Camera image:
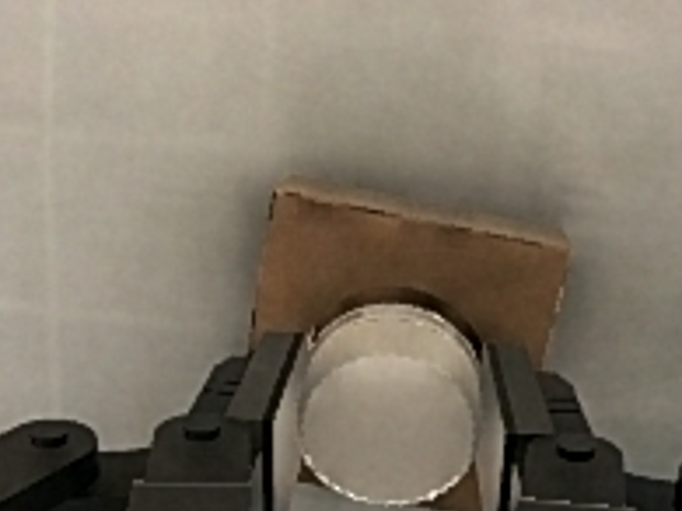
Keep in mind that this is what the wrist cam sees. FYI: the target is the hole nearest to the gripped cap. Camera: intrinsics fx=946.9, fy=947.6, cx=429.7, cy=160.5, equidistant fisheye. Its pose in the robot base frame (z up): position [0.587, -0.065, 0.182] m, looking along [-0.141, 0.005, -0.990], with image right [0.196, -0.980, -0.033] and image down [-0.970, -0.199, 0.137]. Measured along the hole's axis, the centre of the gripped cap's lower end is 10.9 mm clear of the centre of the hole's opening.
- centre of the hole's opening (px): [395, 375]
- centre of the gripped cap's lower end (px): [392, 389]
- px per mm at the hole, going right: 5.4
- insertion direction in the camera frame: [0.03, -0.14, 0.99]
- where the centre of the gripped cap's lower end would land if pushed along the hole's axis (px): [397, 367]
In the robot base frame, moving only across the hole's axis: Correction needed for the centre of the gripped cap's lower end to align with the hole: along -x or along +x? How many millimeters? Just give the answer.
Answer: -x, 1.6 mm
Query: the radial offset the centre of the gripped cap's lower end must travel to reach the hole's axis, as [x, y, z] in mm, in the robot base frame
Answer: [-1.6, 0.0, 0.0]
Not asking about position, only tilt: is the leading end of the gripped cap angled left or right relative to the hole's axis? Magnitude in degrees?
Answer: left, 2°
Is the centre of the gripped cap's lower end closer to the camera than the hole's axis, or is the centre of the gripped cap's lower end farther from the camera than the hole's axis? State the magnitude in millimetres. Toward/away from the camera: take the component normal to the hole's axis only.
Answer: closer, 1.6 mm
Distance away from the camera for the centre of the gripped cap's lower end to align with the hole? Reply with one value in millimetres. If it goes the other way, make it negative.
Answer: 1.6
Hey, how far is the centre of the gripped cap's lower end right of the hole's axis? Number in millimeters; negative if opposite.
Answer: 0.0
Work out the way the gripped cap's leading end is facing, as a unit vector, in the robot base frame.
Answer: [0.01, 0.04, -1.00]
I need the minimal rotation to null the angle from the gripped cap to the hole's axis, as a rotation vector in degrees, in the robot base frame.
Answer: [-2, 0, 0]
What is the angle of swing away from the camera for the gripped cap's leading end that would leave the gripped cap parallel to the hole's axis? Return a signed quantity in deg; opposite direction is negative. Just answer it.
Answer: 0
